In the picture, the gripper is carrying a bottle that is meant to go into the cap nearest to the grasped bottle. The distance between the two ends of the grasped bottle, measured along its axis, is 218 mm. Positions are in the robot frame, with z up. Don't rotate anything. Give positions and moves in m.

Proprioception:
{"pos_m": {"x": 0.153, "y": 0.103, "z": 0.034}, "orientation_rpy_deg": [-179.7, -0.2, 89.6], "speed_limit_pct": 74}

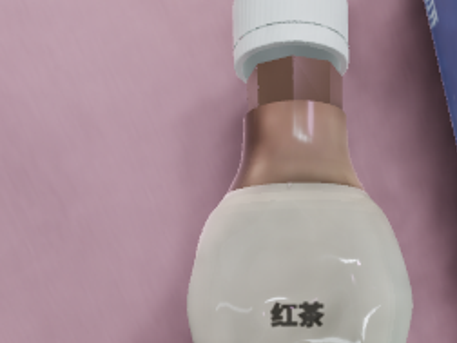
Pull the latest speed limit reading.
74%
